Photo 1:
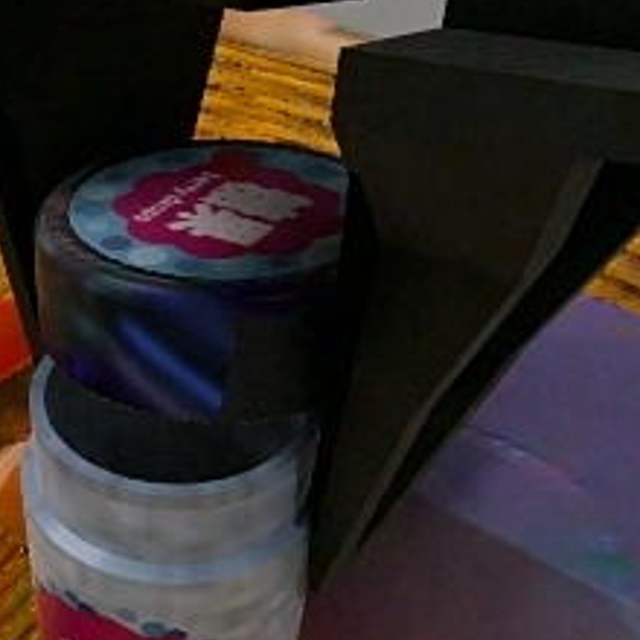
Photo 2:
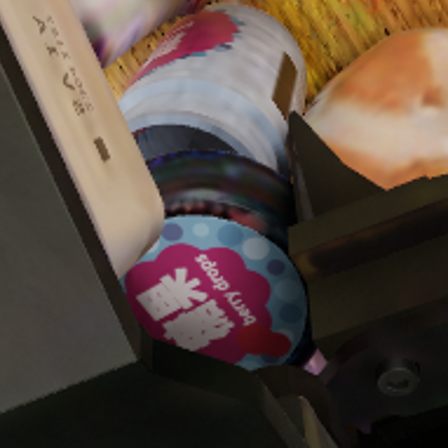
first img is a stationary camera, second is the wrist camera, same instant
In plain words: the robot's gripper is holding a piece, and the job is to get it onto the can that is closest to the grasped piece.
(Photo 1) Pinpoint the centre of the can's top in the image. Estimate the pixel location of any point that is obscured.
(174, 391)
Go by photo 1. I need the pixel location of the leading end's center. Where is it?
(216, 321)
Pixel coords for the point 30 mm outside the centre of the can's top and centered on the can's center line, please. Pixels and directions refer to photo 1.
(181, 194)
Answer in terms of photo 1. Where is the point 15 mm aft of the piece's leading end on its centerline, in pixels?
(221, 221)
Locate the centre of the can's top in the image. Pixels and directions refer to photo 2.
(176, 203)
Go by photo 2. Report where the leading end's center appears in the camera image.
(205, 255)
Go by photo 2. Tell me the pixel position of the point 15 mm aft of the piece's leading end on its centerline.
(200, 300)
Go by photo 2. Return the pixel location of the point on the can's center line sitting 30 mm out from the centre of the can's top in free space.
(143, 284)
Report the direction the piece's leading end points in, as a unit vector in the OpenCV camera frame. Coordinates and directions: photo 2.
[0.09, -0.39, 0.92]
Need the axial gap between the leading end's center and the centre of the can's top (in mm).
5 mm
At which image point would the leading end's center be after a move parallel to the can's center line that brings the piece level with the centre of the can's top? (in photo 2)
(209, 244)
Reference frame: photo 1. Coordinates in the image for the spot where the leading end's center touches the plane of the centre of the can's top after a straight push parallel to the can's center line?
(214, 348)
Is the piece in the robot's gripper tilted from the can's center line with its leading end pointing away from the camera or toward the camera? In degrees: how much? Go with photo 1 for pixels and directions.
Toward, 6°
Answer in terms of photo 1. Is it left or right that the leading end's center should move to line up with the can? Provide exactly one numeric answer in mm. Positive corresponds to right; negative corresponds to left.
-5
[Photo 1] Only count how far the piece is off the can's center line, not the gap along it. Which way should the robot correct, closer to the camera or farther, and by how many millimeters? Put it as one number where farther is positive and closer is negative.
-10 mm
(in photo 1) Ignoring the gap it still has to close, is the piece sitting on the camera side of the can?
No
